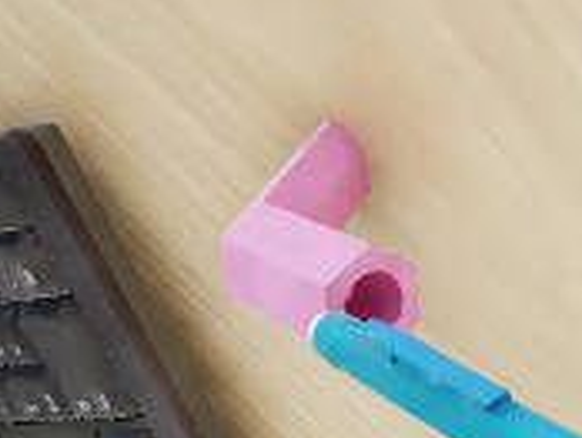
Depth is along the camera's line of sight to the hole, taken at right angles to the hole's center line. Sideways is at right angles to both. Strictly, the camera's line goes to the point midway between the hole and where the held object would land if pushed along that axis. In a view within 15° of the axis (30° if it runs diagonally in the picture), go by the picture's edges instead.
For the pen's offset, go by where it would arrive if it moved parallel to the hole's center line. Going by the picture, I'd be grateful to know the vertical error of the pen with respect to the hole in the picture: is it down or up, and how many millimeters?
Down, 7 mm
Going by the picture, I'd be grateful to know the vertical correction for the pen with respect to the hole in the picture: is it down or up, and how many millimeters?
Up, 7 mm
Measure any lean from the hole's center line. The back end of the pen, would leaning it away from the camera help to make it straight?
Yes
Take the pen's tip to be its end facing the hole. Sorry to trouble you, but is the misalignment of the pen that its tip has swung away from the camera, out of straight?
Yes
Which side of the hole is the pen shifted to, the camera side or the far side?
The camera side, 7 mm.
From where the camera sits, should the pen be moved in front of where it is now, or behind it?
behind
